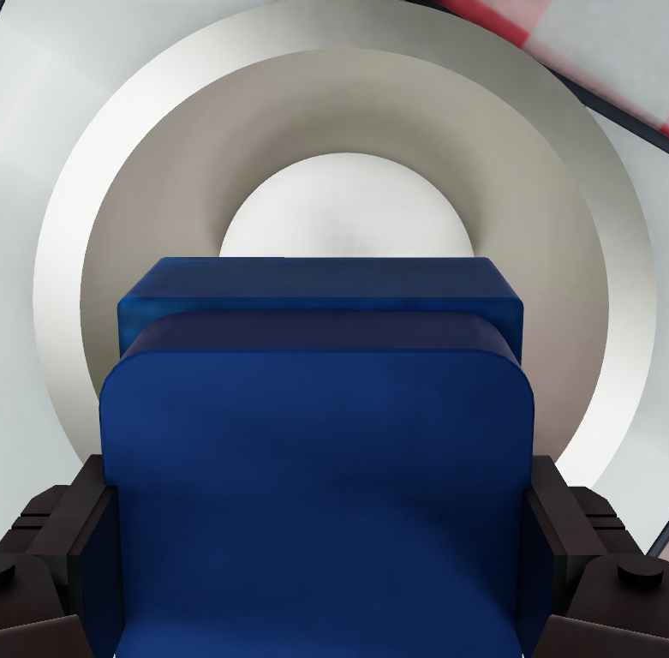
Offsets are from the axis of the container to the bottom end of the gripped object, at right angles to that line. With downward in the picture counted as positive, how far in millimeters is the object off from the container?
+13.1 mm
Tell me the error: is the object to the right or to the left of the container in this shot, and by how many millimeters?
To the left, 3.0 millimeters
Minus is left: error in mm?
-3.0 mm
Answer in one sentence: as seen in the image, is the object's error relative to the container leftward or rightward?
Its error is leftward.
